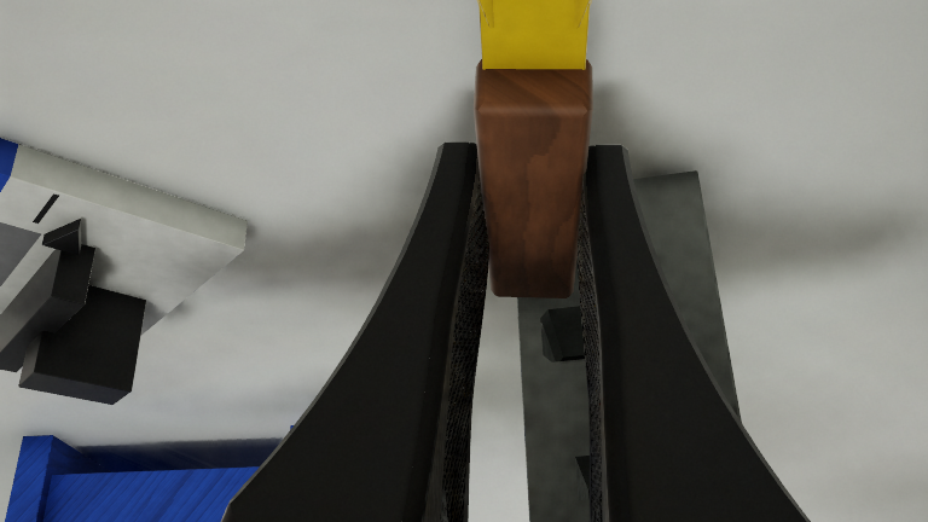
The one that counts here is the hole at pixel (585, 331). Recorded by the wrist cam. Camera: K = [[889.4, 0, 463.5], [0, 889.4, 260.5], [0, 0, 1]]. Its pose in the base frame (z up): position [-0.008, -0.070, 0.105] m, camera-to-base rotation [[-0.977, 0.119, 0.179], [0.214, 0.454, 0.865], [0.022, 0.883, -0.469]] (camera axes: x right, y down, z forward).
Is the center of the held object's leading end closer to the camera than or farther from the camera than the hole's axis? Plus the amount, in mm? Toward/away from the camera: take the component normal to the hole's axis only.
10 mm farther

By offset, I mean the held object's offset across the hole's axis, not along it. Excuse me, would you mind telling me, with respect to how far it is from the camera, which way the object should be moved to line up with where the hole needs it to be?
Nearer the camera

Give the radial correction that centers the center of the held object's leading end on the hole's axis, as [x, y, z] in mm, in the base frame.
[-8.7, 0.0, 8.2]

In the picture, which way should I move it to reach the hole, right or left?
right

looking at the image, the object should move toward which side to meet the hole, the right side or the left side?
the right side

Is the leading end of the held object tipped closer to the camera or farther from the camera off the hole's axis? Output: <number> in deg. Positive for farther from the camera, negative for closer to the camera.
3.2

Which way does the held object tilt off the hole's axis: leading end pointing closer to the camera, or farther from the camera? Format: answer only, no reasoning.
Farther

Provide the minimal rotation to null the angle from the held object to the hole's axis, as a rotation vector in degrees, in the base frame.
[2, 0, 9]

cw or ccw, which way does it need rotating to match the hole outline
ccw

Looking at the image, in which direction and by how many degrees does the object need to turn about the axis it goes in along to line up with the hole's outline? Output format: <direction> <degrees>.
counterclockwise 4.9

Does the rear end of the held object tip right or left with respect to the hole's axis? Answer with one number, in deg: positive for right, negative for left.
8.1

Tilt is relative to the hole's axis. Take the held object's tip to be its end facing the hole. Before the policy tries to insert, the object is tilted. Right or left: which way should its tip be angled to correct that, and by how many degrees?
Right, 8.1 degrees

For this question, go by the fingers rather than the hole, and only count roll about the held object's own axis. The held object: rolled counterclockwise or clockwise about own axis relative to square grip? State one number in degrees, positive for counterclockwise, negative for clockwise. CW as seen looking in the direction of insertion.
0.3

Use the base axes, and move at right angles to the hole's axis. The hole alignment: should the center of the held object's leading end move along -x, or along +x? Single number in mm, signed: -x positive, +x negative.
9

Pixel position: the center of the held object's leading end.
[532, 277]

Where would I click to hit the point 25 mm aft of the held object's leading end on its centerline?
[532, 215]

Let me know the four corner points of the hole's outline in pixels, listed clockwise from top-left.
[539, 310], [626, 300], [632, 354], [543, 363]

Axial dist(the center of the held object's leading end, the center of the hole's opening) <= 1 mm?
No

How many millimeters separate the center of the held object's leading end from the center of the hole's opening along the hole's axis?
11 mm

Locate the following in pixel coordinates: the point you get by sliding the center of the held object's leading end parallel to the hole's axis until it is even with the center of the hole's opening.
[539, 299]

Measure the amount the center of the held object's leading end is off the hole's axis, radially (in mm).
12
